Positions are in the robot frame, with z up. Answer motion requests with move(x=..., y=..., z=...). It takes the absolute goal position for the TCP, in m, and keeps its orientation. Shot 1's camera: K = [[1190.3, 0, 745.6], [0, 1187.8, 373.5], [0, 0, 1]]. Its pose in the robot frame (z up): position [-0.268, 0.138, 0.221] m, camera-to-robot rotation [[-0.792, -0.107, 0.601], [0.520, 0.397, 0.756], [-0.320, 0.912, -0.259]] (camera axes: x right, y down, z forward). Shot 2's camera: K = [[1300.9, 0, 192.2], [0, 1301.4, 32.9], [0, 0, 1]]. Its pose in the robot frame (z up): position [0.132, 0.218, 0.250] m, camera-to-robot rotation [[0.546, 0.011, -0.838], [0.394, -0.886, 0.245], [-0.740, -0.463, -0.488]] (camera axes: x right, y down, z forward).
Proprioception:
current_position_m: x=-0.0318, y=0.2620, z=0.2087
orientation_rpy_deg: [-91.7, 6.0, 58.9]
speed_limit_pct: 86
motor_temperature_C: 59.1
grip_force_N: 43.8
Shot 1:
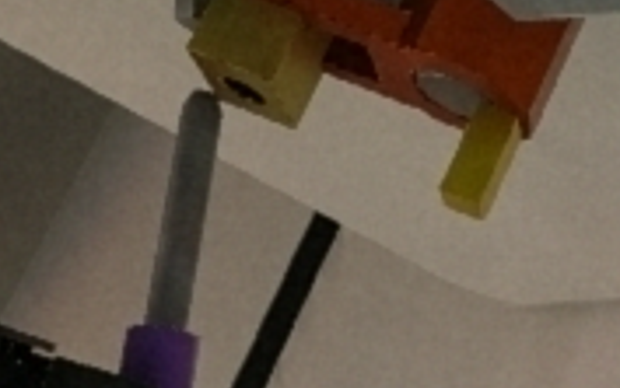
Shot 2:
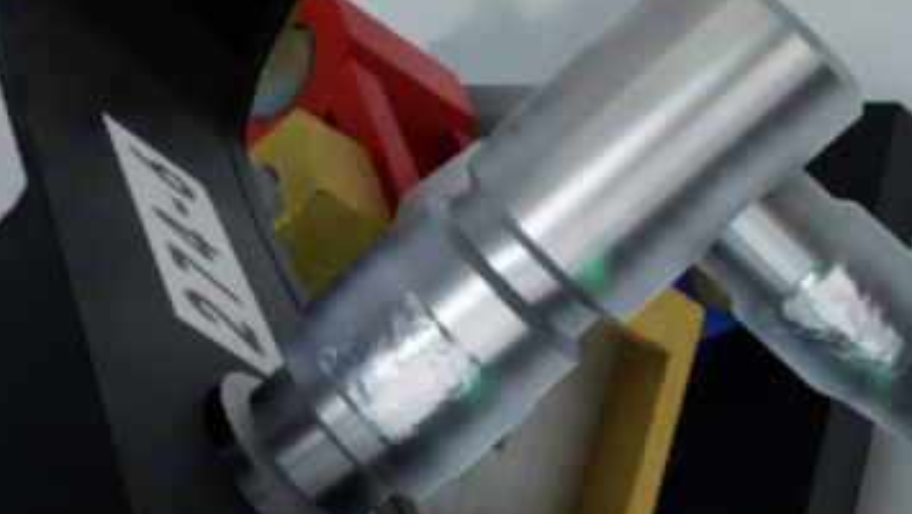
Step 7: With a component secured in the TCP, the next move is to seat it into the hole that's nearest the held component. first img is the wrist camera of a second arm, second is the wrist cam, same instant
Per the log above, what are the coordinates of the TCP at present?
x=-0.0318, y=0.2620, z=0.2087

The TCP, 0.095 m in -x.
move(x=-0.1268, y=0.2620, z=0.2087)
